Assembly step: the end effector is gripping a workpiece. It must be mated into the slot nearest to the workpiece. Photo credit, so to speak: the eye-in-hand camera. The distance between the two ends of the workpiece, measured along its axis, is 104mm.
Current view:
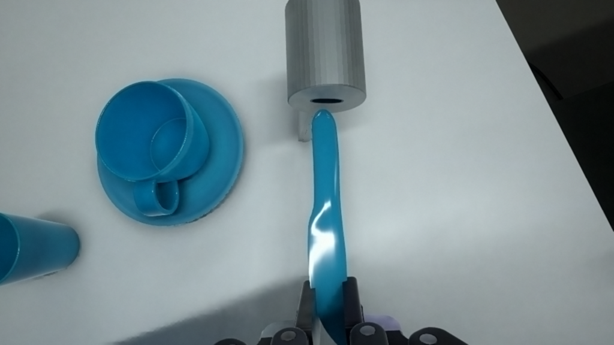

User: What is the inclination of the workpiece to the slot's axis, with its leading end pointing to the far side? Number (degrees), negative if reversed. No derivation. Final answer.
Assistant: 2
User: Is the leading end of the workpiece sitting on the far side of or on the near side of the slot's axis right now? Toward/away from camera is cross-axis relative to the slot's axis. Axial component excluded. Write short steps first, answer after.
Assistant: Leading end at (322, 109), slot at (326, 100)
Gap along the axis ≈ 2.5 mm
Pushed straight in, it lands at (322, 104)
Its miss has a component of 3.6 px to the far side
Scale that way ≈ 0.76 px/mm
Offset = 3.6 / 0.76 = 4.7 mm
Answer: Far side
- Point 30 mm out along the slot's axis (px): (330, 164)
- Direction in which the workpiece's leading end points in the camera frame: [-0.04, -0.98, 0.20]
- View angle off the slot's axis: 69°
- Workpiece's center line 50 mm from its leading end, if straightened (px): (328, 216)
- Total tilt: 2°
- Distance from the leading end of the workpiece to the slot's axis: 5.2 mm
